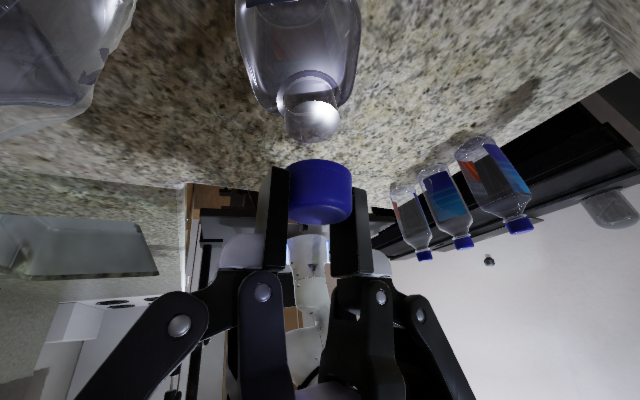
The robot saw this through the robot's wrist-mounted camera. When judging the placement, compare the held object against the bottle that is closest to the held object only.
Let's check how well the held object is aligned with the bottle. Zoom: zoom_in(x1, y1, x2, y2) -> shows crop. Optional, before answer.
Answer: zoom_in(230, 40, 420, 230)
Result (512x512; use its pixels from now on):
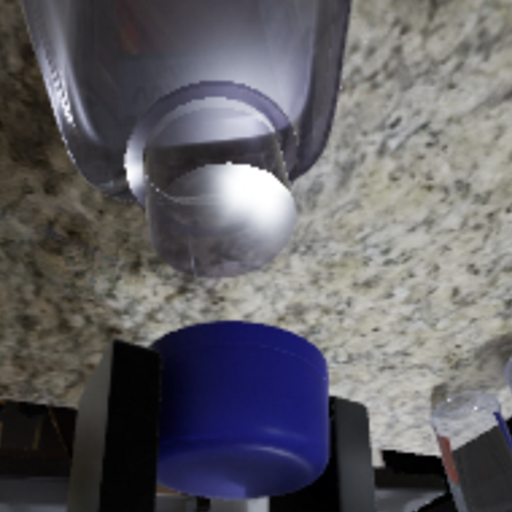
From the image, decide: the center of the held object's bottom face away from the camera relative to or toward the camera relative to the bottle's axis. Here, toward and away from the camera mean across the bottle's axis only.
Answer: Away
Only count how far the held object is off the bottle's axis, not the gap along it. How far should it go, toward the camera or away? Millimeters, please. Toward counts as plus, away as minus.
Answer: +8 mm
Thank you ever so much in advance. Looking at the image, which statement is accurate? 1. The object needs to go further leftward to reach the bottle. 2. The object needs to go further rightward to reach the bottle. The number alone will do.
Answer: 2
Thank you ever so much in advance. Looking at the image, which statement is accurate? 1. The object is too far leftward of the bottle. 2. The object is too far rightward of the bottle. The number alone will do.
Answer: 1
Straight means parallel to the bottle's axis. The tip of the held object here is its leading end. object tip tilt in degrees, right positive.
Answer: 8.9
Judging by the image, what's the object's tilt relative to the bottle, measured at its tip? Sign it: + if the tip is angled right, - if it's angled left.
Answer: 8.9°
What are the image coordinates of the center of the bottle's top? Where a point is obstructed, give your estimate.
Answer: [222, 227]
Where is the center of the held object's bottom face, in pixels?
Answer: [234, 371]
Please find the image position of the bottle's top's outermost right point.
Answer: [296, 215]
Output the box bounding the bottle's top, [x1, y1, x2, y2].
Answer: [147, 162, 296, 278]
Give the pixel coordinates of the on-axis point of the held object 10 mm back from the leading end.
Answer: [232, 426]
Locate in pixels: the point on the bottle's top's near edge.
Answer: [213, 163]
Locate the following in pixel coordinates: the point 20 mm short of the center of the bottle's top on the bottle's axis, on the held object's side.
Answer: [237, 320]
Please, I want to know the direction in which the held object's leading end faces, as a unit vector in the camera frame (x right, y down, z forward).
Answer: [0.02, -0.92, 0.39]
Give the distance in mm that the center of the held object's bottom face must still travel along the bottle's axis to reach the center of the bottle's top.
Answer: 24 mm
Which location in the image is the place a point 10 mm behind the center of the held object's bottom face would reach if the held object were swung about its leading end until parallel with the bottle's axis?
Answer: [242, 424]
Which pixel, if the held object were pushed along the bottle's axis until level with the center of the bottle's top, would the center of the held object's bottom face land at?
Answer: [217, 263]
